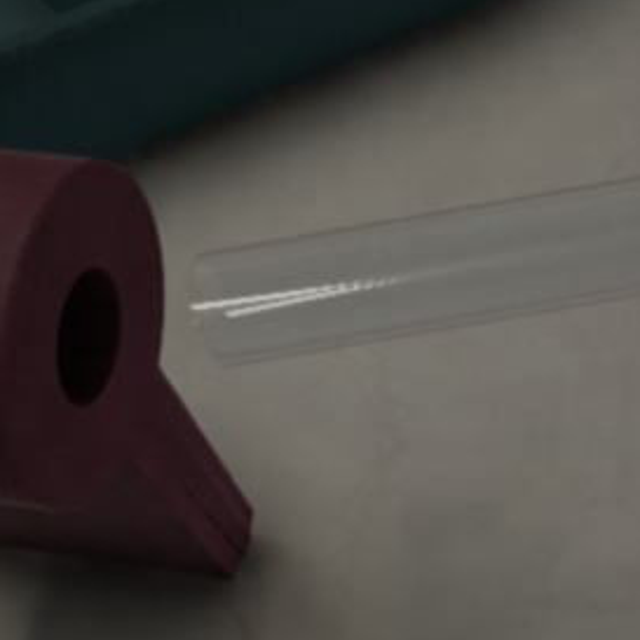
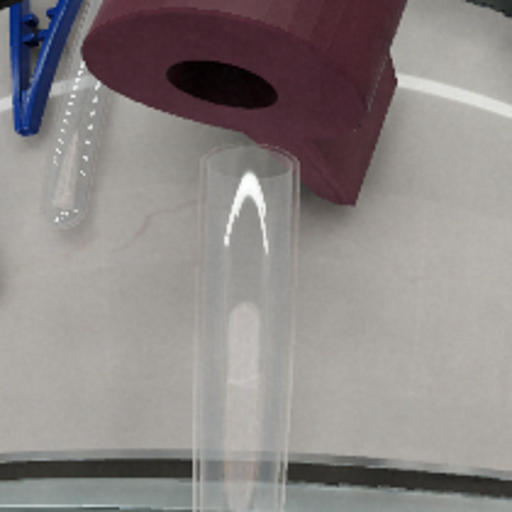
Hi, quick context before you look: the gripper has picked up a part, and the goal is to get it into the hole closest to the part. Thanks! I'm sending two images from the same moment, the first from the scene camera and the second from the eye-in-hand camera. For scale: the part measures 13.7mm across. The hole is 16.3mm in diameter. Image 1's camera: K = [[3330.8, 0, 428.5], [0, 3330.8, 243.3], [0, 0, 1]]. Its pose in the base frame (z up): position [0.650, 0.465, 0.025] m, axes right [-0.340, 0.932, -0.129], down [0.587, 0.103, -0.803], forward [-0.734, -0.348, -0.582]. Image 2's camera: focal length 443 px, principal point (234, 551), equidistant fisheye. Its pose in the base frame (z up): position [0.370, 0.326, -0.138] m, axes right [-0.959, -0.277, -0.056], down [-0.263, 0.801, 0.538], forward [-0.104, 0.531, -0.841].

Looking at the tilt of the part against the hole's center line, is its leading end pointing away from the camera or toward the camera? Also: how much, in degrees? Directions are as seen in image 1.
toward, 5.8°
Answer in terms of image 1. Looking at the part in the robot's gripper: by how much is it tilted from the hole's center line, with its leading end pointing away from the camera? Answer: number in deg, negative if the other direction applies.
-5.8
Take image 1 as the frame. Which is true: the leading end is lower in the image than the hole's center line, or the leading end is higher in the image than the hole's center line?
higher
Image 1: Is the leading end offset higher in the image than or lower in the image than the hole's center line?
higher
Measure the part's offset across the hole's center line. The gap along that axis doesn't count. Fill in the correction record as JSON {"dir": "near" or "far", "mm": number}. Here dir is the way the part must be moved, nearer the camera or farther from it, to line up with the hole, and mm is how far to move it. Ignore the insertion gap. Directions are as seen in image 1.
{"dir": "near", "mm": 6}
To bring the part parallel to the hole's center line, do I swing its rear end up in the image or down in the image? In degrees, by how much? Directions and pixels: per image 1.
down, 16.1°
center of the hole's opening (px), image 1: (89, 336)
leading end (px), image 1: (208, 311)
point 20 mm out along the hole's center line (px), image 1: (245, 356)
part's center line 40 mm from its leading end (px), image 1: (538, 254)
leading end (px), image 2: (249, 163)
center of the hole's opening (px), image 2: (221, 85)
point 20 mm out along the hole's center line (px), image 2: (182, 199)
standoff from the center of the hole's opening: 12 mm
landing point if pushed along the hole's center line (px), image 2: (273, 97)
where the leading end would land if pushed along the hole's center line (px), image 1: (116, 300)
